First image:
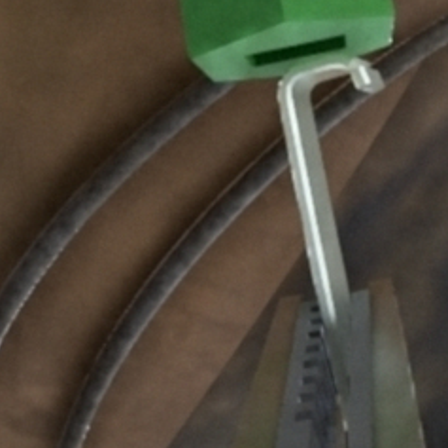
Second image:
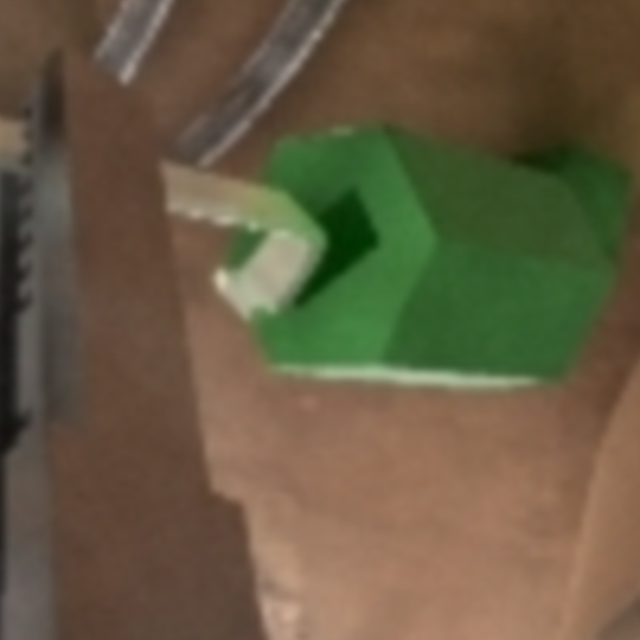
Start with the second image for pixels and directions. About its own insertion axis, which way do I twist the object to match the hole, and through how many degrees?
Clockwise, through 20 degrees.

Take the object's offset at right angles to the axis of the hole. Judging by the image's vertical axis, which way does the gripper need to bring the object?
Up

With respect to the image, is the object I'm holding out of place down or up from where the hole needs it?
down

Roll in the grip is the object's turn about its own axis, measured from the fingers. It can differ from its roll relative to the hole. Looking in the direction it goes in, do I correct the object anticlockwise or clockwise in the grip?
clockwise

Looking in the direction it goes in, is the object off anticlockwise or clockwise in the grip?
anticlockwise

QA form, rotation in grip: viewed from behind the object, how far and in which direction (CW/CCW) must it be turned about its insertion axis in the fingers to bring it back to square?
16° CW

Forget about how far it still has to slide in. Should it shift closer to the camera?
Yes

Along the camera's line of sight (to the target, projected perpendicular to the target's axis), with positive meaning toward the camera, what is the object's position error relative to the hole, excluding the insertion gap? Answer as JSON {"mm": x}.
{"mm": -3.3}
